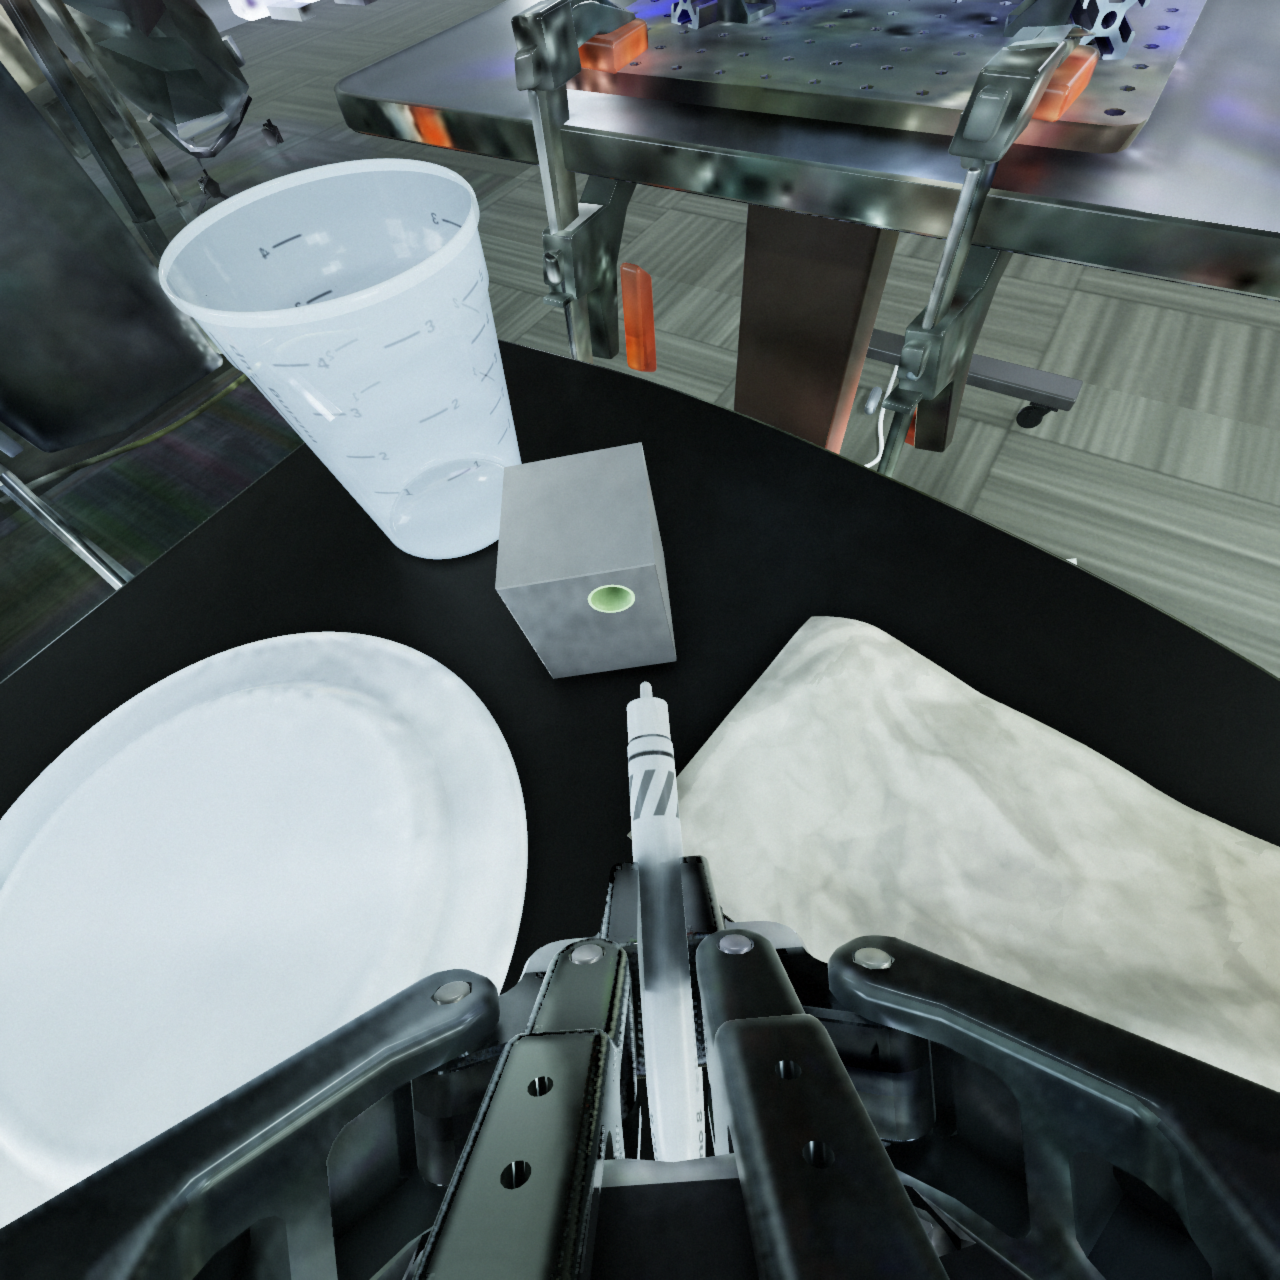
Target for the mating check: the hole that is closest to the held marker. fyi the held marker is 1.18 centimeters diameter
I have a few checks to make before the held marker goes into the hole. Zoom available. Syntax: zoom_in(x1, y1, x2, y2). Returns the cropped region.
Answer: zoom_in(480, 550, 790, 860)
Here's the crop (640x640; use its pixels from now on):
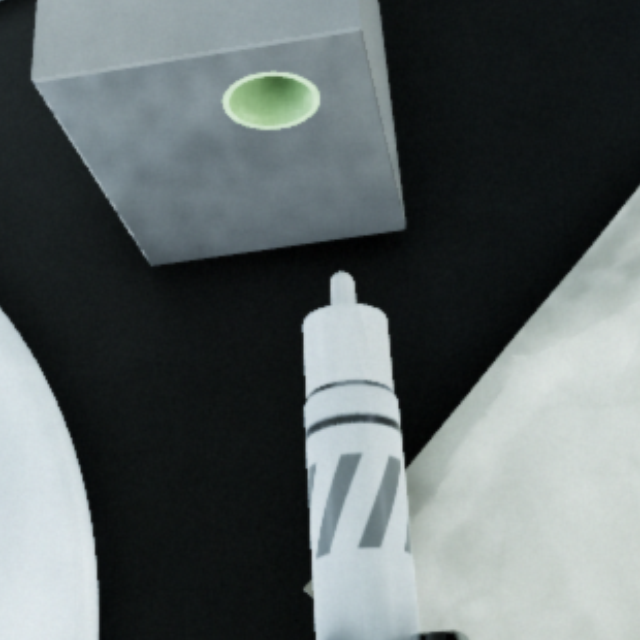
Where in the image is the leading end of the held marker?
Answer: (341, 273)
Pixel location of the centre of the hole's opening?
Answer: (271, 101)
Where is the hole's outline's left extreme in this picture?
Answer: (229, 104)
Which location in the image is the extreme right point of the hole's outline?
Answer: (313, 98)
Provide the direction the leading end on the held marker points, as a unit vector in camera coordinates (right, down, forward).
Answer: [-0.06, -0.84, 0.54]
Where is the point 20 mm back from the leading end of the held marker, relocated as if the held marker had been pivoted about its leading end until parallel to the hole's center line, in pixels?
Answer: (353, 415)
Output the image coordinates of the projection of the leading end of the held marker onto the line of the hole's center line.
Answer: (281, 278)
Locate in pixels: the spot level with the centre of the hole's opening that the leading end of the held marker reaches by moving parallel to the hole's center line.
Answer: (326, 96)
